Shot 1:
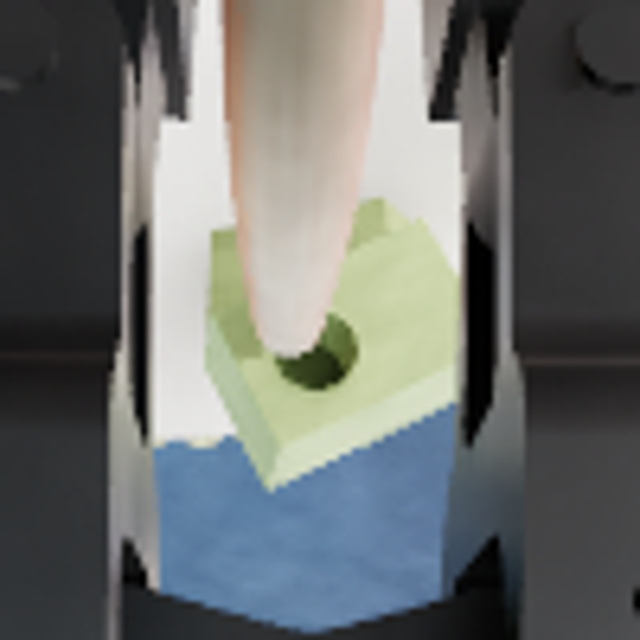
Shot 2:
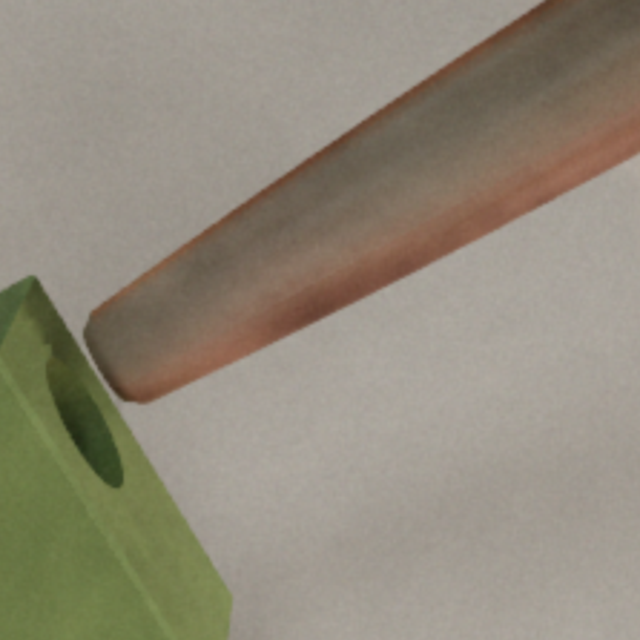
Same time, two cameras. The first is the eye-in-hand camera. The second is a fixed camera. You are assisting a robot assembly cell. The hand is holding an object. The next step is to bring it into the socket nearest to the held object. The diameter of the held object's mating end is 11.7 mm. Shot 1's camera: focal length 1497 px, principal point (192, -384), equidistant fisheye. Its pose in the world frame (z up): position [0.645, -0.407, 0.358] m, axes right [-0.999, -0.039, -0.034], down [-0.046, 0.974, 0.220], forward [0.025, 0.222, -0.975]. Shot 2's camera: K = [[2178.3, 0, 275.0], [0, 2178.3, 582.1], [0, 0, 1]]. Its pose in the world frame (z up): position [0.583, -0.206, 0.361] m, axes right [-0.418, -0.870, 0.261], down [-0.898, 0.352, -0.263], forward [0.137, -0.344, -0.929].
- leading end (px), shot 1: (288, 328)
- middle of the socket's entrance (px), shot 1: (315, 350)
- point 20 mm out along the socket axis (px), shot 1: (328, 309)
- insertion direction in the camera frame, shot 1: [-0.01, 0.70, 0.72]
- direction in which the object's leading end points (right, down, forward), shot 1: [0.04, 0.73, 0.68]
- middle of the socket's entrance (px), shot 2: (85, 422)
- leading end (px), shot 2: (105, 366)
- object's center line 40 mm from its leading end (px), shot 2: (512, 125)
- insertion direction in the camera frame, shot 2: [-0.87, 0.44, 0.22]
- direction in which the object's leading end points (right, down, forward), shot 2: [-0.86, 0.49, 0.16]
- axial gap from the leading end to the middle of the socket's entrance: 3.1 mm
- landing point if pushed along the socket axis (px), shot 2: (74, 382)
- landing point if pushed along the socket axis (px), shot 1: (286, 334)

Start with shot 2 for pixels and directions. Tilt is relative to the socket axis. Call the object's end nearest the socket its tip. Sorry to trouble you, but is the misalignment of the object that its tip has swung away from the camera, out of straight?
No

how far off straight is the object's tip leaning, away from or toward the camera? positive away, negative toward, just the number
-4°

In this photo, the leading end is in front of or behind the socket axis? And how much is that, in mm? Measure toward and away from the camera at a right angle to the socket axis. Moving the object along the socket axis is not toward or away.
behind, 3.3 mm
